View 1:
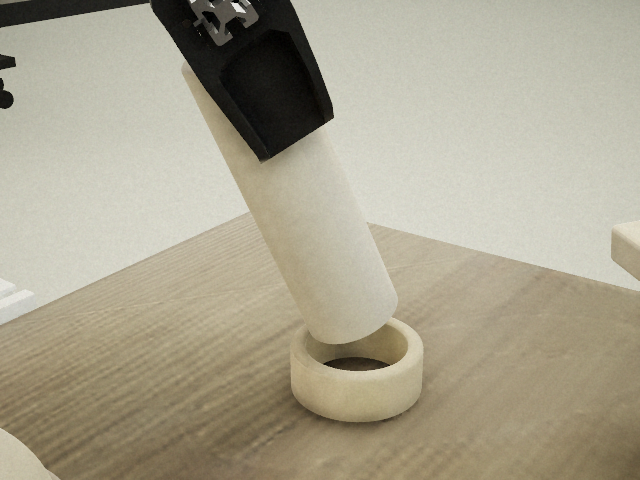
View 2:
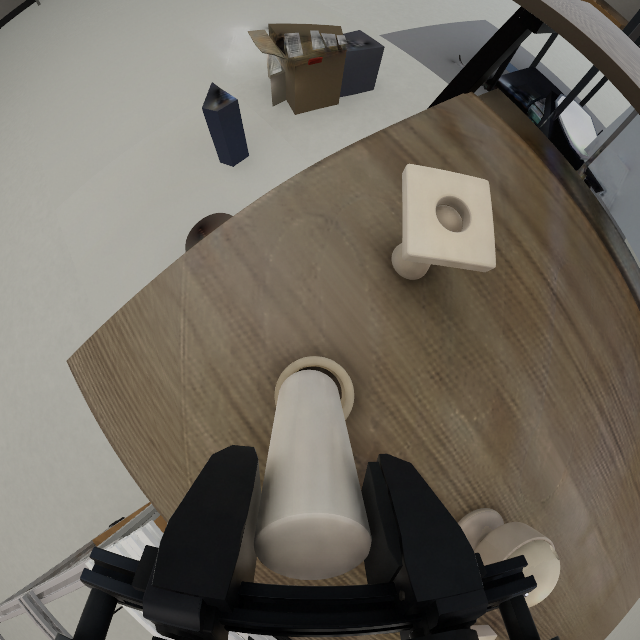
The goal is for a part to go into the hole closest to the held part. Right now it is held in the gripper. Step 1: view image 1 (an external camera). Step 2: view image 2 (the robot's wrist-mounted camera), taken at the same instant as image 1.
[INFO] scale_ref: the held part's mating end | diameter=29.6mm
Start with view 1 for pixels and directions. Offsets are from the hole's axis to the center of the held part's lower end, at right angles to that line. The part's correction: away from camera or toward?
Toward the camera.
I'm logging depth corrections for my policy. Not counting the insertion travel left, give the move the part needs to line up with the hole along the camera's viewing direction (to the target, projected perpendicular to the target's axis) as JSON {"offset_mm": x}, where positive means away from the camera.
{"offset_mm": -3}
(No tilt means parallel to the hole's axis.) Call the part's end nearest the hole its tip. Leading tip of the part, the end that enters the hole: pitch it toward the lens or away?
Toward the lens
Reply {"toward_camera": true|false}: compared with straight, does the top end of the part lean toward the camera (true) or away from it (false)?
{"toward_camera": true}
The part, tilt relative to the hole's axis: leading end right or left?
right
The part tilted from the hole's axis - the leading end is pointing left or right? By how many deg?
right, 21 deg
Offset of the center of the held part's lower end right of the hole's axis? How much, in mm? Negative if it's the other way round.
-1
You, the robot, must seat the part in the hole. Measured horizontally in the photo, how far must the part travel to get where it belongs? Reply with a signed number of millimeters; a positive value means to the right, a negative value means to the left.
+1 mm
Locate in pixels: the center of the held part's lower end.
[352, 312]
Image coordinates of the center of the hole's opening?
[356, 341]
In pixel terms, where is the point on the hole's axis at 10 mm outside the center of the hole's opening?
[357, 313]
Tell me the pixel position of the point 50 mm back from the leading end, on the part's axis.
[292, 177]
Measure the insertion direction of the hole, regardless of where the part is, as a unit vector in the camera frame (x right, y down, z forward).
[0.00, 0.92, 0.40]
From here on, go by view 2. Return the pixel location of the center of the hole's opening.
[314, 396]
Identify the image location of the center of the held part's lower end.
[308, 397]
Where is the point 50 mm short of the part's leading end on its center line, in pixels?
[313, 458]
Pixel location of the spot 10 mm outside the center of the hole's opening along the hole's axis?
[315, 397]
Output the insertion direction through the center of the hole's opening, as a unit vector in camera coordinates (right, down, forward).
[-0.06, 0.18, 0.98]
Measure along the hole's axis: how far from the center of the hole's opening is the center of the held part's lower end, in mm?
9 mm
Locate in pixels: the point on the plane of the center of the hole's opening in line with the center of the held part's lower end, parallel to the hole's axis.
[308, 396]
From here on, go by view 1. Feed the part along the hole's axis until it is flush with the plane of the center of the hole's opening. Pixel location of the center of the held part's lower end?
[352, 336]
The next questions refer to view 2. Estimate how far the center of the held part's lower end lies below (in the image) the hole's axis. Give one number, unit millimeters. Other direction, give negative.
0
